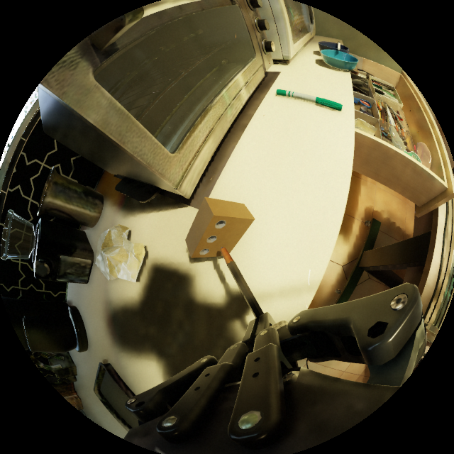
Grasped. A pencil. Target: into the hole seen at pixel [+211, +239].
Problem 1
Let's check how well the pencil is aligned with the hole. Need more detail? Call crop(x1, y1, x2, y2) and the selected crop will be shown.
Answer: crop(170, 180, 270, 280)
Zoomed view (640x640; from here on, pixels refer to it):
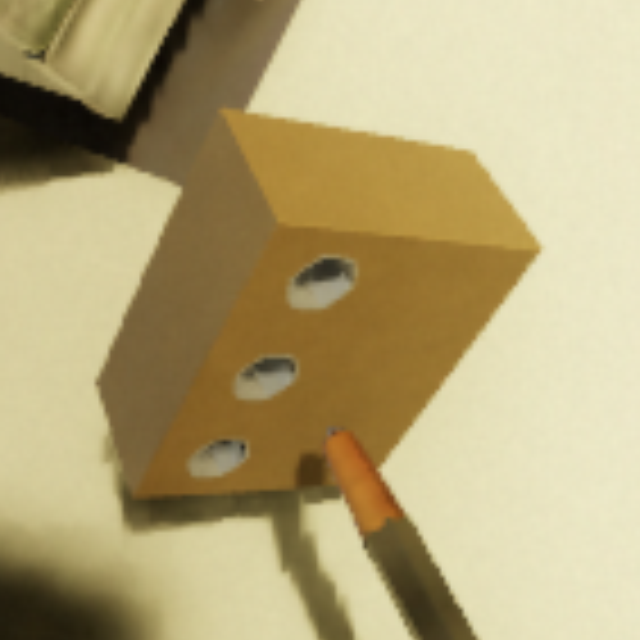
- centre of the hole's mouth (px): (266, 378)
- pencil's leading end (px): (329, 425)
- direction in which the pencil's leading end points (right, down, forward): [-0.44, -0.74, 0.52]
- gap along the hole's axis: 9 mm
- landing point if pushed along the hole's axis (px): (306, 377)
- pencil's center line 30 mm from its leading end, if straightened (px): (417, 602)
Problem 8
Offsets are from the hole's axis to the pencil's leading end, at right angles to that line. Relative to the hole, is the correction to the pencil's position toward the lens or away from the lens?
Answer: Toward the lens
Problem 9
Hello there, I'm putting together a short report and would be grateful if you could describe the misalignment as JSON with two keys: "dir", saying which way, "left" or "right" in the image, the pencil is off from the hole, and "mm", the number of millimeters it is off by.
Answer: {"dir": "right", "mm": 5}
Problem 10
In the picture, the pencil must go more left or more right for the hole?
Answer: More left
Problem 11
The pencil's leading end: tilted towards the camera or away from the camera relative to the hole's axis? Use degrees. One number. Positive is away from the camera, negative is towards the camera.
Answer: -4.6
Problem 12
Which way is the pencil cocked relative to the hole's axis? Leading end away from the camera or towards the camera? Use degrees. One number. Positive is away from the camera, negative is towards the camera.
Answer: -4.6
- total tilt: 4.9°
